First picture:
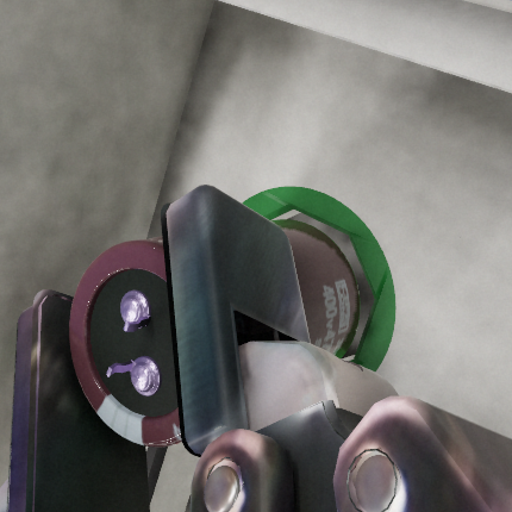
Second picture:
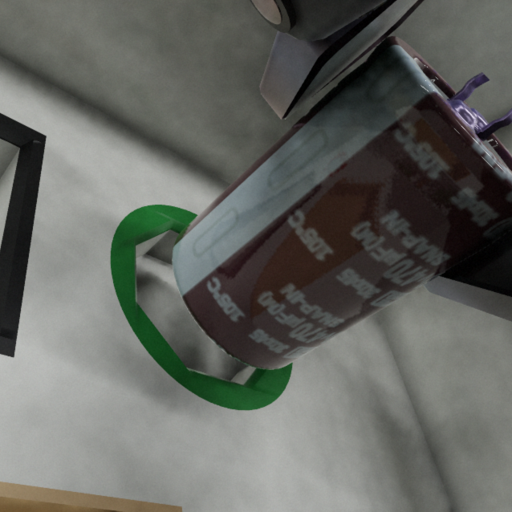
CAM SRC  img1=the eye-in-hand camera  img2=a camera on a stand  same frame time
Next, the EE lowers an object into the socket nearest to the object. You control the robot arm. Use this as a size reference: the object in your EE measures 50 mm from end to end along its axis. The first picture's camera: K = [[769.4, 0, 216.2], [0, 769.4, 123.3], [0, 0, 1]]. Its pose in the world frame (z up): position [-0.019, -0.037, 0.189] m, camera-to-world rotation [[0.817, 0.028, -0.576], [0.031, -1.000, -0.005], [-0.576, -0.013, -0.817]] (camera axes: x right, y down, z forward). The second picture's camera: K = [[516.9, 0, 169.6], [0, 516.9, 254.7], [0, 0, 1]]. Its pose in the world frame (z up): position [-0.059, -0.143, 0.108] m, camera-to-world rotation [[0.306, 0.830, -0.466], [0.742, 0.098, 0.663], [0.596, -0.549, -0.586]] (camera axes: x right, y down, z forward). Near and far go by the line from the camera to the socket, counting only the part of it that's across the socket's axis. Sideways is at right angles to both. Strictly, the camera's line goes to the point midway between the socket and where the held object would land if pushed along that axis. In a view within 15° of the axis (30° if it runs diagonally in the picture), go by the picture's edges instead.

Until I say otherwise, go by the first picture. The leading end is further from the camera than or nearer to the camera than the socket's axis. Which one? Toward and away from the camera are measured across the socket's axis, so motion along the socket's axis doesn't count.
Nearer

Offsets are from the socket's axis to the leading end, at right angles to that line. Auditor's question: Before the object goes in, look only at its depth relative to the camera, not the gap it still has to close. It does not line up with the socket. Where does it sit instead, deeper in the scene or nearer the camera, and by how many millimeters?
Nearer the camera, 2.6 mm

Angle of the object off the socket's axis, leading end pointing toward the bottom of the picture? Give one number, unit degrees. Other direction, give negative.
+1
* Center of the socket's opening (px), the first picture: [293, 293]
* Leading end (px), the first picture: [292, 295]
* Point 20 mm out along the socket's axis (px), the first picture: [239, 311]
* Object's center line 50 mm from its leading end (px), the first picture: [119, 348]
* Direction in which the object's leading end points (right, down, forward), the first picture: [0.58, 0.03, 0.81]
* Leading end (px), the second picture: [234, 295]
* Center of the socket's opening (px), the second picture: [209, 297]
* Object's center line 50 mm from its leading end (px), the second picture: [498, 95]
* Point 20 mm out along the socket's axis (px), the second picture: [286, 237]
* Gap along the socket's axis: 4.9 mm
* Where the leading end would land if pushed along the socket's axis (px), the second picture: [216, 308]
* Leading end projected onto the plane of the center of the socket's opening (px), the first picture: [304, 291]

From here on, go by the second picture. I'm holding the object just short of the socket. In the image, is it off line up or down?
down

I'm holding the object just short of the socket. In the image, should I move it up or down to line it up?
up
